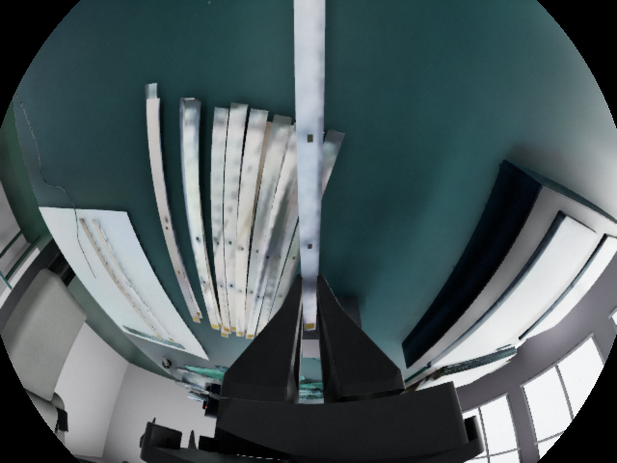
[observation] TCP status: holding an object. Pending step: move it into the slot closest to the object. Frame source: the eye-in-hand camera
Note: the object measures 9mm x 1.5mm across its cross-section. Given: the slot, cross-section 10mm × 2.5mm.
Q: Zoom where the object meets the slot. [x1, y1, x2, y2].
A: [260, 280, 360, 380]
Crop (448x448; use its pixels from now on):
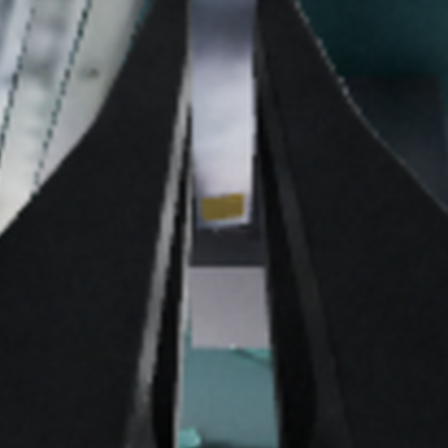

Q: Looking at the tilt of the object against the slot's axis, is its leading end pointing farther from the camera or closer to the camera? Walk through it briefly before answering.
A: Leading end at (222, 223)
50 mm back along its center line: (223, 73)
If it were straight, that would be at (222, 55)
The difference has a component of 17.0 px closer to the camera
At about 5.82 px/mm, that's 17.0 / 5.82 = 2.9 mm
Its tail end leans asin(2.9 / 50) = 3° that way, so its leading end points farther from the camera
=> Farther

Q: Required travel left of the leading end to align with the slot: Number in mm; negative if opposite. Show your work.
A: Leading end at (222, 223), slot at (244, 233)
Gap along the axis ≈ 3.8 mm
Pushed straight in, it lands at (222, 232)
Its miss has a component of 21.3 px left
Scale that way ≈ 5.66 px/mm
Offset = 21.3 / 5.66 = 3.8 mm
=> -3.8

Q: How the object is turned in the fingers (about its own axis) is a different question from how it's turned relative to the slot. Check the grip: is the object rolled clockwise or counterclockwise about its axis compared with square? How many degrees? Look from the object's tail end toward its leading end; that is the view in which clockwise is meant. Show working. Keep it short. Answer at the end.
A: Across its leading end, its midline runs from (197, 226) to (248, 220)
Square in the fingers, that would run from (196, 223) to (248, 222)
So it's rolled about 7° counterclockwise
=> 7° counterclockwise
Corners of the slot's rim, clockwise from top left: (215, 227), (272, 227), (272, 239), (215, 239)
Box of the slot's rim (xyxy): [215, 227, 272, 239]
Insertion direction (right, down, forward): [0.00, 0.80, 0.61]
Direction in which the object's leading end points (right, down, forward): [0.00, 0.76, 0.65]
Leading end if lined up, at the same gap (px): (244, 223)
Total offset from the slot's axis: 3.8 mm
